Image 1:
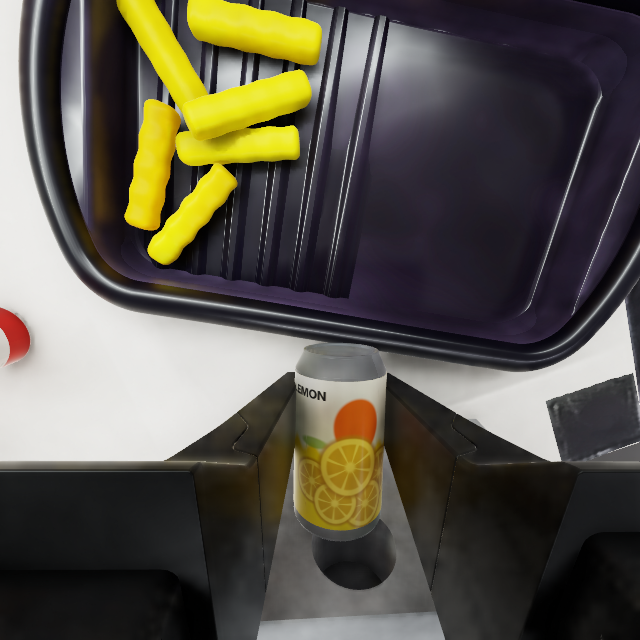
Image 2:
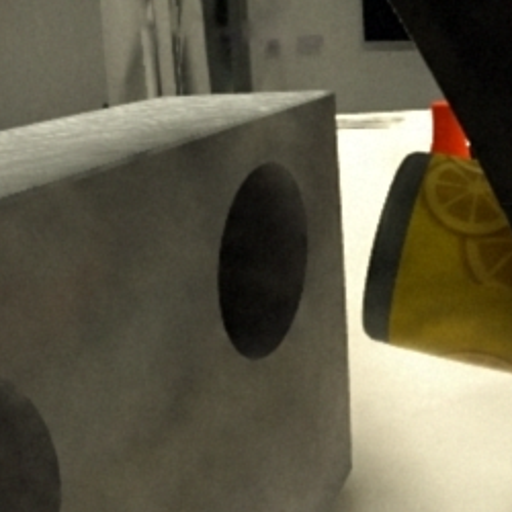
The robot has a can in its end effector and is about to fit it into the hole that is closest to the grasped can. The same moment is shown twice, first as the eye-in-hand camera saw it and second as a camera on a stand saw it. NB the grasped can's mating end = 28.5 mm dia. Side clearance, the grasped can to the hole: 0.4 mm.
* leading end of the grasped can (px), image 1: (336, 508)
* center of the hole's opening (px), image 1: (353, 543)
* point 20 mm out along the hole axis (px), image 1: (355, 495)
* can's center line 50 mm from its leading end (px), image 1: (340, 357)
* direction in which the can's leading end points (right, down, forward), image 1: [-0.02, 1.00, 0.09]
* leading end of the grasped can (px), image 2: (391, 244)
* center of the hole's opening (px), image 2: (269, 261)
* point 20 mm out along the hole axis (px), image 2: (404, 273)
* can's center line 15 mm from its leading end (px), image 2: (493, 266)
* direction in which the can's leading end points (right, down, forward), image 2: [-0.90, -0.16, 0.40]
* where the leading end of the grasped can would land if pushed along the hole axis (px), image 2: (286, 237)
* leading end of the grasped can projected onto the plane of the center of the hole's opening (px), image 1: (335, 548)
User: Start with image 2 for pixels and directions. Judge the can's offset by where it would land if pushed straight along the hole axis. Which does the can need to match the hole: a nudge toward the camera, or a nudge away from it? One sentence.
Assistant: It needs a nudge toward the camera.
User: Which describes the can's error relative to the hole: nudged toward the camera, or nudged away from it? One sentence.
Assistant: It's nudged away from the camera.
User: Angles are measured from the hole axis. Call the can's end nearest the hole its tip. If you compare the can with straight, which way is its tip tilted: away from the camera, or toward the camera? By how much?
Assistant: Toward the camera, 3 degrees
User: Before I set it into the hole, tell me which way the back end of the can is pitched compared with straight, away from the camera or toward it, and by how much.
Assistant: Away from the camera by 3°
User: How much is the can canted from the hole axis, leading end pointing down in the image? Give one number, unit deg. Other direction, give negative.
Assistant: -10
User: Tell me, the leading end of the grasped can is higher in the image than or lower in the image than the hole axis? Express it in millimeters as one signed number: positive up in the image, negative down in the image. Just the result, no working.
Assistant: 4
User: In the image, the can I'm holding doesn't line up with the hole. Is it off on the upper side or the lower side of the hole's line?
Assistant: upper
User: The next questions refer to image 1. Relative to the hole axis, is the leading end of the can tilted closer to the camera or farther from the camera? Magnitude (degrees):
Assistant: closer, 10 deg
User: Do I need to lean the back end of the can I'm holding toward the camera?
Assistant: Yes.
